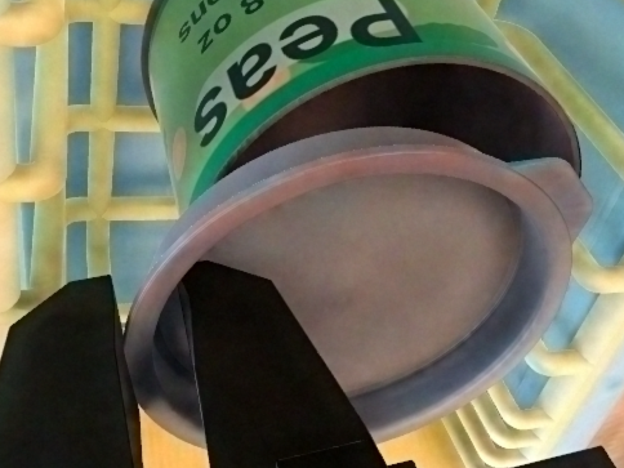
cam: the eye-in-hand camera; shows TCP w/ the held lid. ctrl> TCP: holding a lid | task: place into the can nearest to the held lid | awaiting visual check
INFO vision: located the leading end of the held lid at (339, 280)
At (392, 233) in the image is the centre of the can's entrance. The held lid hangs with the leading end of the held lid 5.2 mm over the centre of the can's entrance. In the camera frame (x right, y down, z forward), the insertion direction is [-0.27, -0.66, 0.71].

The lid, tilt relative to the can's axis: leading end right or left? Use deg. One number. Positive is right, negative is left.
+1.2

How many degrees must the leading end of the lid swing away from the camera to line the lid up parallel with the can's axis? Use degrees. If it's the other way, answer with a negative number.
+0.8
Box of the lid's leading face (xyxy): [143, 125, 520, 396]
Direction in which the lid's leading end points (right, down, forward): [-0.25, -0.68, 0.69]
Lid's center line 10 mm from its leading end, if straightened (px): (358, 329)
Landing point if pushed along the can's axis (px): (330, 257)
